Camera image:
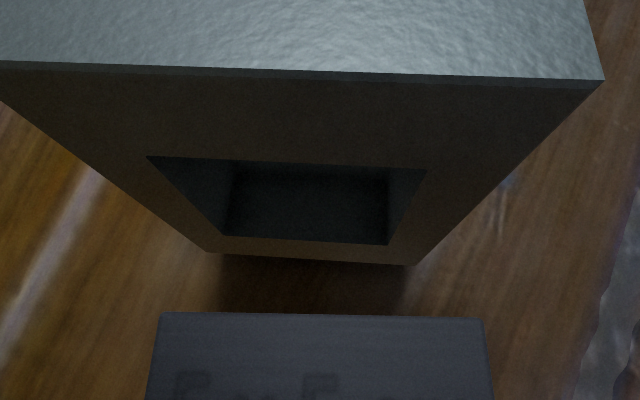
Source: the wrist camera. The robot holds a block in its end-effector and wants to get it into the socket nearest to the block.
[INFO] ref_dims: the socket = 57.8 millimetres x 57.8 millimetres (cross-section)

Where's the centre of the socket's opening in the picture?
[296, 211]
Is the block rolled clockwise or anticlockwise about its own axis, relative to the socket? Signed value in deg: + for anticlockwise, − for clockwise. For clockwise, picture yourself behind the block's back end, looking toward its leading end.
-1
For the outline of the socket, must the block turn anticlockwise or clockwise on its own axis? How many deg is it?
Anticlockwise, 1°
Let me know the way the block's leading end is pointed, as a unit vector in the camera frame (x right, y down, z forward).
[0.02, -0.93, 0.38]
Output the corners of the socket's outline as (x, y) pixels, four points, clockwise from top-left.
[143, 155], [428, 169], [387, 245], [223, 235]
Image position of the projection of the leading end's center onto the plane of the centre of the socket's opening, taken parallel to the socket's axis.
[330, 208]
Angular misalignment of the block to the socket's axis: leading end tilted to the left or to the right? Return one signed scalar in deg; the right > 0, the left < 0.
-3
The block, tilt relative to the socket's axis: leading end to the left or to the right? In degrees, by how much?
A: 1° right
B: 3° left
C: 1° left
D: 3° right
B
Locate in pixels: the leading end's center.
[322, 323]
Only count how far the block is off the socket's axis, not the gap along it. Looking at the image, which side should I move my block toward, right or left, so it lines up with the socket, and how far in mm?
Left, 9 mm
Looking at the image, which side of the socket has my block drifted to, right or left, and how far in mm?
Right, 9 mm
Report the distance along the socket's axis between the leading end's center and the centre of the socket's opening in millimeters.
29 mm
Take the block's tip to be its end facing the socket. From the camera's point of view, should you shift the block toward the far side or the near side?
The far side
